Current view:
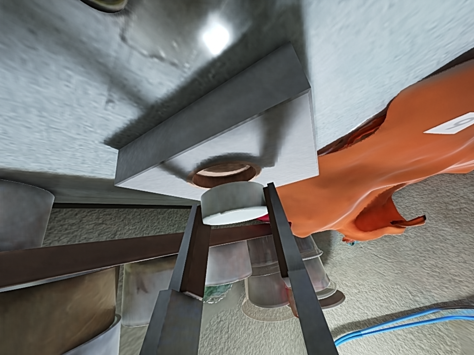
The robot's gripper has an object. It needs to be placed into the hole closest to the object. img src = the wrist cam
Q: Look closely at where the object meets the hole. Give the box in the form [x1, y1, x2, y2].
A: [160, 130, 310, 280]
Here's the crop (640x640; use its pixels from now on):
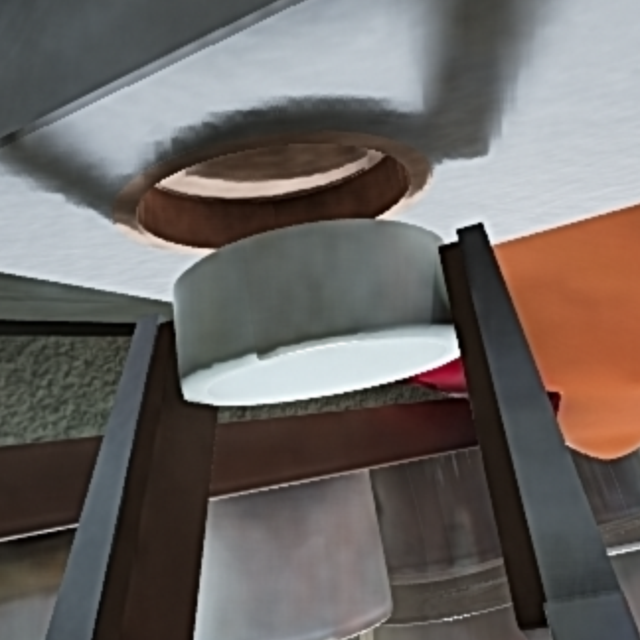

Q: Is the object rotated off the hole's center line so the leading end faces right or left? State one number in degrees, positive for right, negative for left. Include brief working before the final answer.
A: Leading end at [310, 271]
10 mm back along its center line: [321, 335]
If it were straight, that would be at [320, 336]
The difference has a component of 0.9 px right
At about 6.81 px/mm, that's 0.9 / 6.81 = 0.1 mm
Its tail end leans asin(0.1 / 10) = 1° that way, so its leading end points left
Answer: -1

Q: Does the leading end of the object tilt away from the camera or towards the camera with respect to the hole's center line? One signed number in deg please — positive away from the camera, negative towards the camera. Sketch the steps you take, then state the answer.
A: Leading end at [310, 271]
10 mm back along its center line: [321, 335]
If it were straight, that would be at [320, 336]
The difference has a component of 0.6 px towards the camera
At about 1.15 px/mm, that's 0.6 / 1.15 = 0.5 mm
Its tail end leans asin(0.5 / 10) = 3° that way, so its leading end points away from the camera
Answer: 3

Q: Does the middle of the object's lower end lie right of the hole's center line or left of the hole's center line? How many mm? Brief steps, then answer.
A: Leading end at [310, 271], hole at [276, 205]
Gap along the axis ≈ 11.5 mm
Pushed straight in, it lands at [300, 202]
Its miss has a component of 23.6 px right
Scale that way ≈ 6.32 px/mm
Offset = 23.6 / 6.32 = 3.7 mm
Answer: 3.7 mm right

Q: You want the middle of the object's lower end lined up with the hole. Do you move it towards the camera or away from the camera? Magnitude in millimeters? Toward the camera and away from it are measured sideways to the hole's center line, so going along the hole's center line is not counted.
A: 0.1 mm away
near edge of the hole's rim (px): [265, 147]
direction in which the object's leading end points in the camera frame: [-0.17, -0.90, 0.40]
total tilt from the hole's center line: 3 degrees
